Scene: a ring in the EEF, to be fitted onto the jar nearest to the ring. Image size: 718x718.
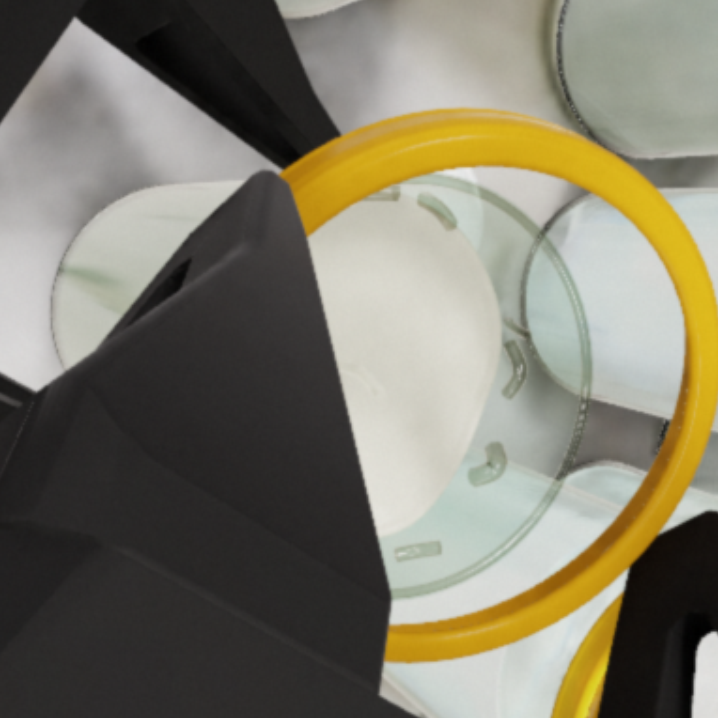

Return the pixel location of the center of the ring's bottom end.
(445, 393)
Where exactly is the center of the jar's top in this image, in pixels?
(417, 391)
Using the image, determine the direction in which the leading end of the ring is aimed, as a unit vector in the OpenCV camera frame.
[-0.29, -0.36, 0.89]
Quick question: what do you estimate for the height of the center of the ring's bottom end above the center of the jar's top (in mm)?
26 mm
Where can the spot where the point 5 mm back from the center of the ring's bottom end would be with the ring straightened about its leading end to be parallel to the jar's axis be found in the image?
(463, 399)
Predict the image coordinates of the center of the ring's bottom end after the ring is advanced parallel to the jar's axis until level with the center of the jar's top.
(366, 368)
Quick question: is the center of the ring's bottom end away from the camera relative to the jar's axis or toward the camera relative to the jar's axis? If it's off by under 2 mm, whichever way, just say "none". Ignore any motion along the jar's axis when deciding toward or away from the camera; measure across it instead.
toward
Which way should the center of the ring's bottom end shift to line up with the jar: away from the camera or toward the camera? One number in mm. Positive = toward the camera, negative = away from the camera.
-10
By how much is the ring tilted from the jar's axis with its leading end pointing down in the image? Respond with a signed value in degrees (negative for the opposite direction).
-15
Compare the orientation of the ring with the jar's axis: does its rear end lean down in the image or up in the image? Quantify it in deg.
down, 15 degrees
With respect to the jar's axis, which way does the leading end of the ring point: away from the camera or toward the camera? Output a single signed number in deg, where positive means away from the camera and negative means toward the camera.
4
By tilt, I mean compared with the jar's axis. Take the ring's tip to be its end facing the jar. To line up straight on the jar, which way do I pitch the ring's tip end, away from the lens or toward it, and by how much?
Toward the lens, 4°
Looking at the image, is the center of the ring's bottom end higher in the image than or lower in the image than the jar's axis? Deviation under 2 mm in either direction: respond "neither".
neither
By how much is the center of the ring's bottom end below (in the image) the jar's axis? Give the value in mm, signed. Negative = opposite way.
-1
